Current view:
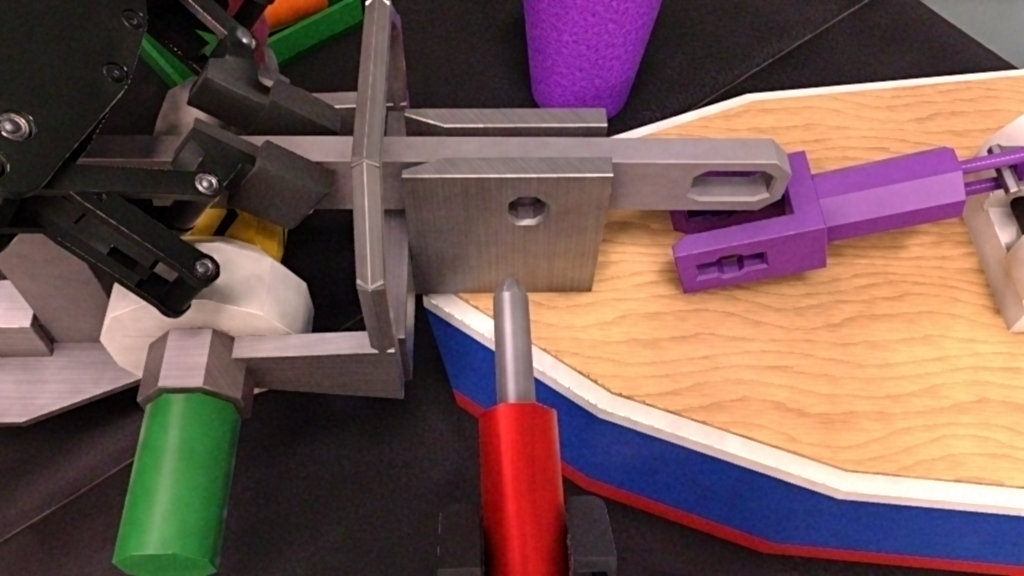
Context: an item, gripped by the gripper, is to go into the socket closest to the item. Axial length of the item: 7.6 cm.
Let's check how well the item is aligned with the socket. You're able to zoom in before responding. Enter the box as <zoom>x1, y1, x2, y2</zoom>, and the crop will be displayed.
<zoom>370, 190, 640, 460</zoom>
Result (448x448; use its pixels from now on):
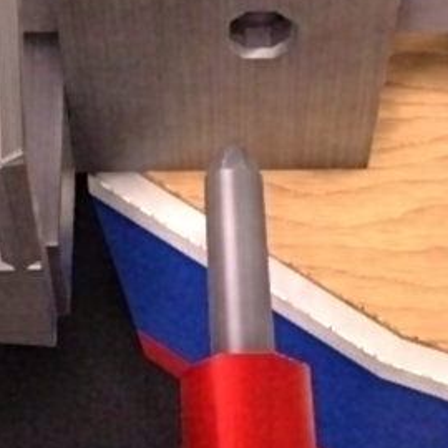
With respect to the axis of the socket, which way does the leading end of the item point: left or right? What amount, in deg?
Left, 1°
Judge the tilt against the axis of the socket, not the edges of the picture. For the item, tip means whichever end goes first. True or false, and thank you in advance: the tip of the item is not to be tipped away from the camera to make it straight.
False
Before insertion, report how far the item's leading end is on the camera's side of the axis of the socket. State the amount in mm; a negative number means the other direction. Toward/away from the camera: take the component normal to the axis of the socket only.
3.1
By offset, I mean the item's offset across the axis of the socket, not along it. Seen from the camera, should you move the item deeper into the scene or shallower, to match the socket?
Deeper
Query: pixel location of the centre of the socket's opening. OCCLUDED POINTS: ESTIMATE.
(260, 34)
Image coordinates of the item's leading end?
(231, 151)
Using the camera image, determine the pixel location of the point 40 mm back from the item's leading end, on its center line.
(247, 426)
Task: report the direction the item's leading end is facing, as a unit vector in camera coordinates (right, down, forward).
[-0.05, -0.86, 0.51]
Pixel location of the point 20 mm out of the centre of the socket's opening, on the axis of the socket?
(265, 146)
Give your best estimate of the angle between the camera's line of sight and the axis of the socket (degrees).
52°
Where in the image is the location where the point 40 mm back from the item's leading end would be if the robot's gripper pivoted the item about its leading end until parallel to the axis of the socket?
(238, 422)
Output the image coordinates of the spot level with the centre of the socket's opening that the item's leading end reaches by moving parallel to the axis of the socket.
(227, 22)
